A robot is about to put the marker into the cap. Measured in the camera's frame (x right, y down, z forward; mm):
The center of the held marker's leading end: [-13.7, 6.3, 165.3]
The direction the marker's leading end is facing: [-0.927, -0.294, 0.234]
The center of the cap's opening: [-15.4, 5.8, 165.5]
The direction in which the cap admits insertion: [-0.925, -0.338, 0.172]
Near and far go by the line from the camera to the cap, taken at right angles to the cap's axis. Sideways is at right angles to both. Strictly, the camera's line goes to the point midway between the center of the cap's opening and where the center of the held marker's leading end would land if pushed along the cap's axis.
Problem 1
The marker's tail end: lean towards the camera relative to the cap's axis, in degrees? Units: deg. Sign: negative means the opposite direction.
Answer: 3.8
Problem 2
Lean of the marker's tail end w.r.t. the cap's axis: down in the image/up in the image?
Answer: Up
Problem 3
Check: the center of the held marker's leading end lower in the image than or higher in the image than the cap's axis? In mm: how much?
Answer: 0 mm
